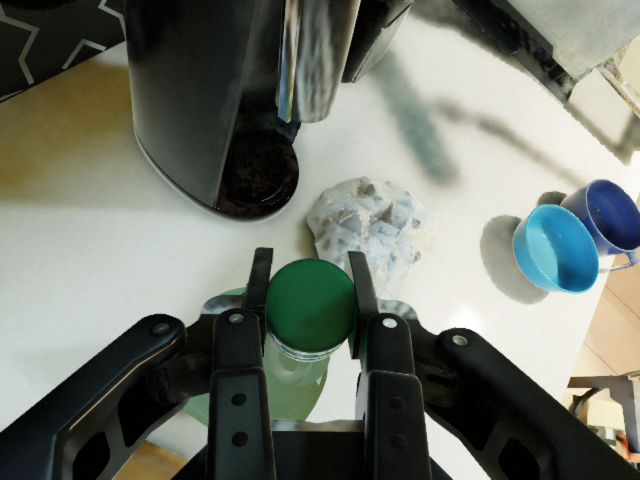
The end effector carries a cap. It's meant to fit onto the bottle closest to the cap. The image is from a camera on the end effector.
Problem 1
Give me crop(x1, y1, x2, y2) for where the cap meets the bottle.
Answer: crop(180, 220, 380, 420)
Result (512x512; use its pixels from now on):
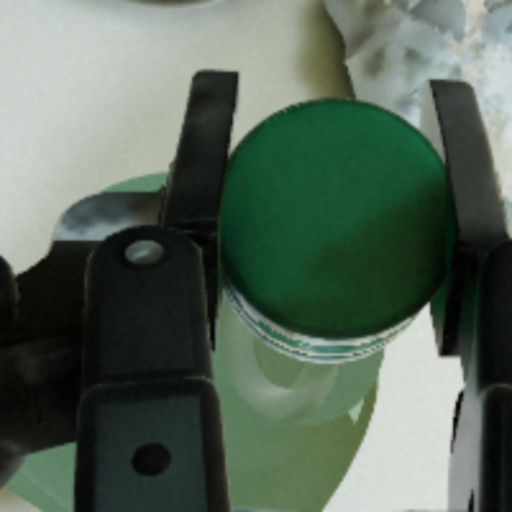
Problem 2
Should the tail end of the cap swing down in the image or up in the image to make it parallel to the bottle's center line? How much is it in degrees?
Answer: down, 9°
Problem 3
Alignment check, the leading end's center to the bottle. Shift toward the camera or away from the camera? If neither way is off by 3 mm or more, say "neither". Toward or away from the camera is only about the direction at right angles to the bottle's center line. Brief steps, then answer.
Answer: Leading end at [327, 253], bottle at [304, 333]
Gap along the axis ≈ 4.4 mm
Pushed straight on, it lands at [317, 257]
Its miss has a component of 38.0 px away from the camera
Scale that way ≈ 6.5 px/mm
Offset = 38.0 / 6.5 = 5.8 mm
=> toward
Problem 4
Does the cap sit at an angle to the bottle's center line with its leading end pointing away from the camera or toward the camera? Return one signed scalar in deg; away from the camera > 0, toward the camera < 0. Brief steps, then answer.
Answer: Leading end at [327, 253]
20 mm back along its center line: [336, 217]
If it were straight, that would be at [376, 228]
The difference has a component of 31.6 px toward the camera
At about 7.25 px/mm, that's 31.6 / 7.25 = 4.4 mm
Its tail end leans asin(4.4 / 20) = 13° that way, so its leading end points away from the camera
=> 13
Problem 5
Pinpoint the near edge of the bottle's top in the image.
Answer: [223, 366]
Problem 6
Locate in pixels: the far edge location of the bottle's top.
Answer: [380, 301]
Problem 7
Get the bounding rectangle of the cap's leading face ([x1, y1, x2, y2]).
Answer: [220, 151, 433, 364]
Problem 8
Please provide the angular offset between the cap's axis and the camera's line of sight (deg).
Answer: 13°
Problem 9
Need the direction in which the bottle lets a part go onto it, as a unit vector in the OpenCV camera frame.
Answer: [-0.34, 0.33, 0.88]
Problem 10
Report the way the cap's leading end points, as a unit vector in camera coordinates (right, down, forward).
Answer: [-0.08, 0.40, 0.91]
